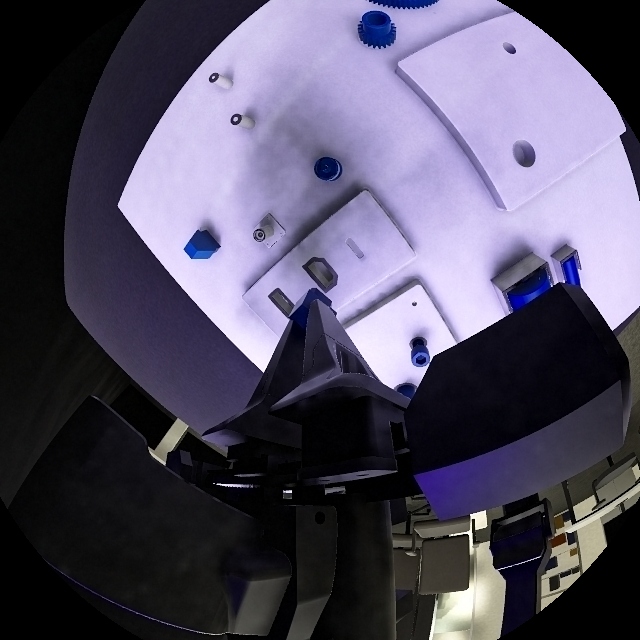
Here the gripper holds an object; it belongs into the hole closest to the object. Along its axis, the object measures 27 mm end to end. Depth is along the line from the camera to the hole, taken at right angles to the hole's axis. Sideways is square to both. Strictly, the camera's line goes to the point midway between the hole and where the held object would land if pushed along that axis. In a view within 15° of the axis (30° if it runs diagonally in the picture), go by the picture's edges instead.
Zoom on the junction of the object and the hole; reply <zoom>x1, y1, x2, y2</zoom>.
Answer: <zoom>260, 250, 360, 350</zoom>
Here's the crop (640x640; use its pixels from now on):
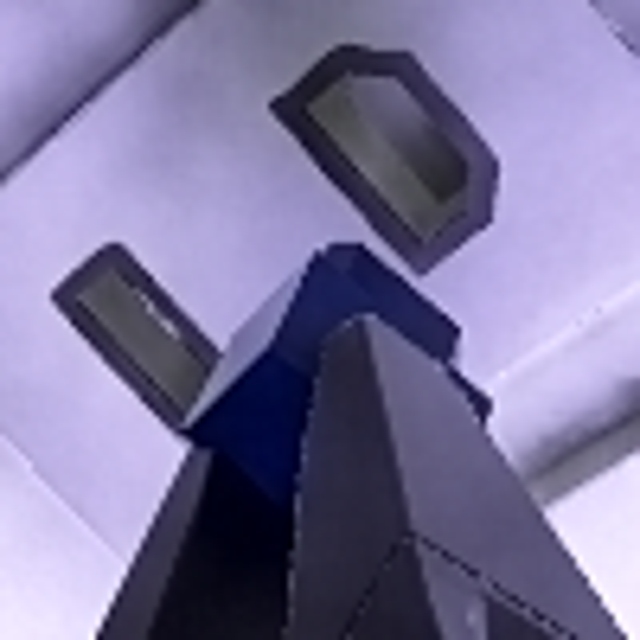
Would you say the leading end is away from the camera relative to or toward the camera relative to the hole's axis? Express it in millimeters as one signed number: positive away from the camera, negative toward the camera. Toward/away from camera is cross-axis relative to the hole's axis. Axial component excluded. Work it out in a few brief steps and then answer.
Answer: Leading end at [384, 310], hole at [395, 150]
Gap along the axis ≈ 14.7 mm
Pushed straight in, it lands at [415, 249]
Its miss has a component of 76.9 px away from the camera
Scale that way ≈ 8.97 px/mm
Offset = 76.9 / 8.97 = 8.6 mm
Answer: 8.6
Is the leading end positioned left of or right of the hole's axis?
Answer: Right
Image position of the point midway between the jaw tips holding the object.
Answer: [320, 404]
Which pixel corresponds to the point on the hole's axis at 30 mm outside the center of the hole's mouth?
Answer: [319, 270]
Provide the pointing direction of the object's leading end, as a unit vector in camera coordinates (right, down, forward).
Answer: [0.19, -0.56, 0.81]
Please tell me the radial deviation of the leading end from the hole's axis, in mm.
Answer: 10.9 mm
